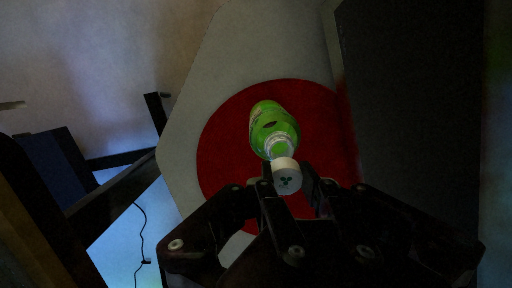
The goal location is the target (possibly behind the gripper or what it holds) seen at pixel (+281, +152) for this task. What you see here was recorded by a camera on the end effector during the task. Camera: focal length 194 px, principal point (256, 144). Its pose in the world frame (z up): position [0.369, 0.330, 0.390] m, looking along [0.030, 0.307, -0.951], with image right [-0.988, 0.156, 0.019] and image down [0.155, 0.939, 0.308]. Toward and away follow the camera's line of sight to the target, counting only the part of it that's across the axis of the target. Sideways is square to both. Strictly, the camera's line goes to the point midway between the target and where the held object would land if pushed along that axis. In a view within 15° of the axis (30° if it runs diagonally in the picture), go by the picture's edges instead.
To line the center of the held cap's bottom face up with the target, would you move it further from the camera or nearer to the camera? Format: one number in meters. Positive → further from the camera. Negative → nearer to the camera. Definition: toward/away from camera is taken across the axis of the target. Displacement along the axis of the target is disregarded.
-0.009
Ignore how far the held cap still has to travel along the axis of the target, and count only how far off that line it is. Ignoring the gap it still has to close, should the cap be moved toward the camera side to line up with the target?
Yes
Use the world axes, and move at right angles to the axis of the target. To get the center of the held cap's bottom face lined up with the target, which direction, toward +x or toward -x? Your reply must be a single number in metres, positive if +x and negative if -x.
-0.002
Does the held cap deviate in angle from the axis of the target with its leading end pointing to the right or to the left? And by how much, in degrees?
right, 3°
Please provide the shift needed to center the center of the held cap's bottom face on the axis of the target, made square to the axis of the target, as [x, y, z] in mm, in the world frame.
[-2.4, -9.8, 0.0]
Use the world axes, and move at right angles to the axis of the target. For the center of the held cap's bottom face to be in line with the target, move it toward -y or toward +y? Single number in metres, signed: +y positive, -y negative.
-0.010
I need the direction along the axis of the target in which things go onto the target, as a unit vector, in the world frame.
[0.00, 0.00, -1.00]
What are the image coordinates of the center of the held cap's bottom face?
(282, 170)
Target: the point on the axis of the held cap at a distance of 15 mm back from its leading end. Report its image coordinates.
(285, 180)
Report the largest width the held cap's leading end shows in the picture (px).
33 px
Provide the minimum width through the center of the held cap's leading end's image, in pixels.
27 px
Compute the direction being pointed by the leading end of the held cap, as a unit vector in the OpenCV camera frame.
[-0.02, -0.47, 0.88]
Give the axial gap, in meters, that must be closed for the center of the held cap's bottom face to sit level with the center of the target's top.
Can't tell exactly at this size: probably 0.010 to 0.030 m. A closer look would help.
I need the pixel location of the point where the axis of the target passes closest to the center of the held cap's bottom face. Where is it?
(284, 159)
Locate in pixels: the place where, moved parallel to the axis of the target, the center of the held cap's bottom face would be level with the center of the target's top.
(280, 161)
